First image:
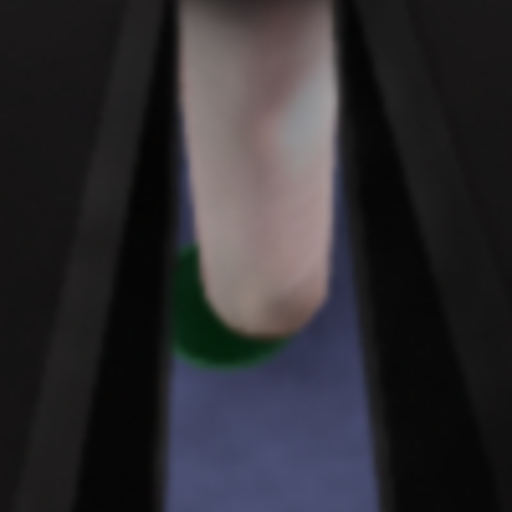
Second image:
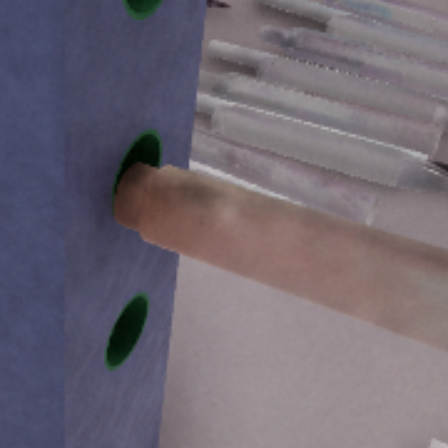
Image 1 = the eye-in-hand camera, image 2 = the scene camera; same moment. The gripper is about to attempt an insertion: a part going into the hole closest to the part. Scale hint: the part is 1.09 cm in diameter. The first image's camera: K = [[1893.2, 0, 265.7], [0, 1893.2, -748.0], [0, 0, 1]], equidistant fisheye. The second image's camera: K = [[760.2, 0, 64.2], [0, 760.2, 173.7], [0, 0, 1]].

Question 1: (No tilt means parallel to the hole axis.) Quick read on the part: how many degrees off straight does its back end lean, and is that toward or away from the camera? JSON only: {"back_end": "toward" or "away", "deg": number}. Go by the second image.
{"back_end": "toward", "deg": 3}
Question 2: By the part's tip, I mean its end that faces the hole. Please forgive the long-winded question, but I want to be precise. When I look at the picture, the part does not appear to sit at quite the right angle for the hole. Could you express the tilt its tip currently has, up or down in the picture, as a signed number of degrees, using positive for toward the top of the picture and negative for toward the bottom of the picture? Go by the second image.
-3°
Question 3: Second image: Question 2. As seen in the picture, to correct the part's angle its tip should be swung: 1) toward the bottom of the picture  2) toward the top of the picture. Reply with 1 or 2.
2
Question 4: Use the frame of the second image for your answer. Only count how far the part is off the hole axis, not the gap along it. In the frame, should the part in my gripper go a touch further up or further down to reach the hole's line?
up
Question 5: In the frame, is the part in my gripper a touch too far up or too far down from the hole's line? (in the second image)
down
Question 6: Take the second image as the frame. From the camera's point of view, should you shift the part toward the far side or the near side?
The far side
